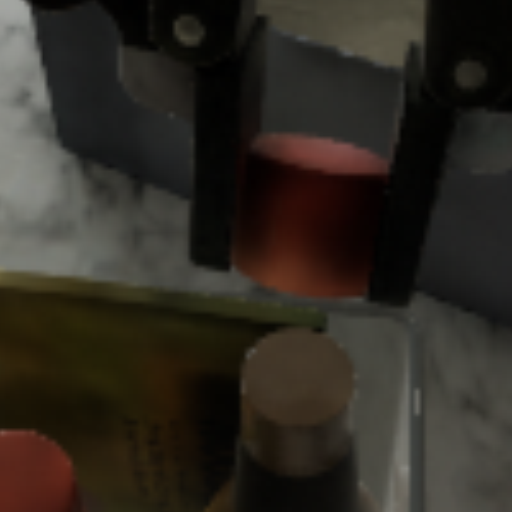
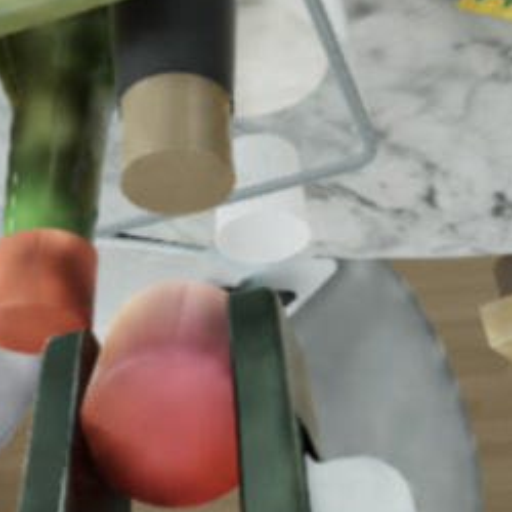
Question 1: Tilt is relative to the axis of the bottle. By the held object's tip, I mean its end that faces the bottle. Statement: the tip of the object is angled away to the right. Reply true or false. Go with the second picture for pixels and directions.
true
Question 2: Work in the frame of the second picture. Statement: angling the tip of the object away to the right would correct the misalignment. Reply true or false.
false
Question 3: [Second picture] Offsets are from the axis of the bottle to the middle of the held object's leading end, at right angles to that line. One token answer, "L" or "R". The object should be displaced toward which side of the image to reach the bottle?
L
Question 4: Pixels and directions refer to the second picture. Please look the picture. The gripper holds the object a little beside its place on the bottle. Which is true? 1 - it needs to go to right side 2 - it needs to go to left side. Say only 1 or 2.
2
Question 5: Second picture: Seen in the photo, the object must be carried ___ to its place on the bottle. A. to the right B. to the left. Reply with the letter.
B
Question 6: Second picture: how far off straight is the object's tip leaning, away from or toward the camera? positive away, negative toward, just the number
+32°
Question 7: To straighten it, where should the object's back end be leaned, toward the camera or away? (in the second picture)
It should be leaned away from the camera.
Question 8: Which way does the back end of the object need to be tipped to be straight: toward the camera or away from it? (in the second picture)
The back end needs to be tipped away from the camera.
